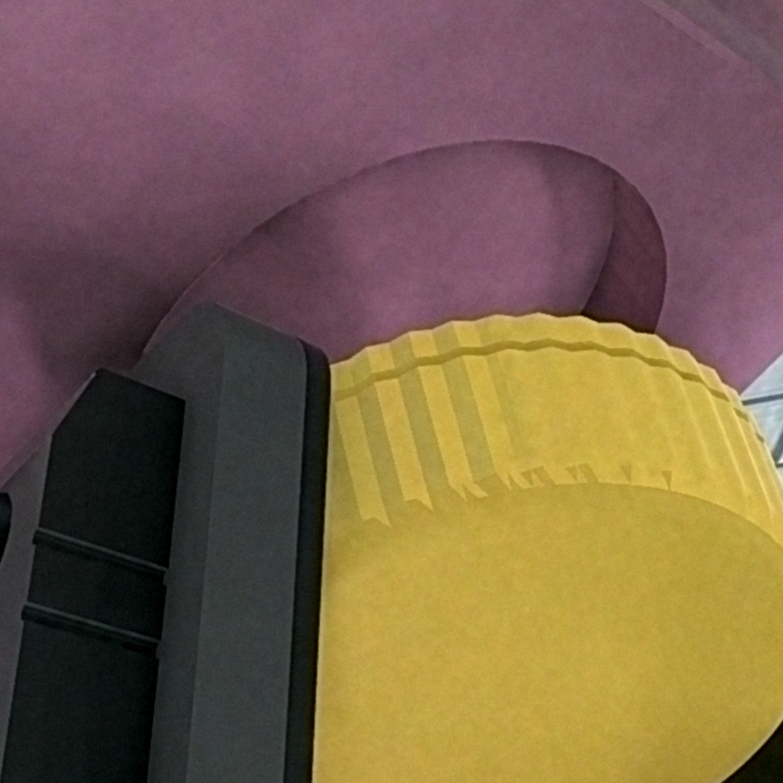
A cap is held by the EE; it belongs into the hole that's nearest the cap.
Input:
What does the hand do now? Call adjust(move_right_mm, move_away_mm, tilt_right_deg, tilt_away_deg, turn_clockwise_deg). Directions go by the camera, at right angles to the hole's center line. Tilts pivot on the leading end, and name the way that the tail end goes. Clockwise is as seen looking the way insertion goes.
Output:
adjust(1.1, 0.4, 10, 13, 0)
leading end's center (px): (483, 549)
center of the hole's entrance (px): (407, 382)
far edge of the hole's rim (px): (482, 516)
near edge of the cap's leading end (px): (378, 338)
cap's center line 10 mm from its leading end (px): (514, 663)
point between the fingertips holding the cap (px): (483, 578)
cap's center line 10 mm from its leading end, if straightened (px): (549, 667)
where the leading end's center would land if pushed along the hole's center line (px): (391, 386)
